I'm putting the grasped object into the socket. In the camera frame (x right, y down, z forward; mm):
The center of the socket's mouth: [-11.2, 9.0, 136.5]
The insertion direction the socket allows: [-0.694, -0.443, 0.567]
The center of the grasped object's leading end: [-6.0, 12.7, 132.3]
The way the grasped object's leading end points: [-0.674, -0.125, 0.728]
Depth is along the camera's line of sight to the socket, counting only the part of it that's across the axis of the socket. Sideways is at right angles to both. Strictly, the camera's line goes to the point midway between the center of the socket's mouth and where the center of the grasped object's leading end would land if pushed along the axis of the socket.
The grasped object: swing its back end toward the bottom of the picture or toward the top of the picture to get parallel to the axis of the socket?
down
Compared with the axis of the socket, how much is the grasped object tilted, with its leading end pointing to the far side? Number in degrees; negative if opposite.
16
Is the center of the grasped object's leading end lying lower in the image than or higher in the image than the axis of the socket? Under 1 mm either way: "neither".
neither
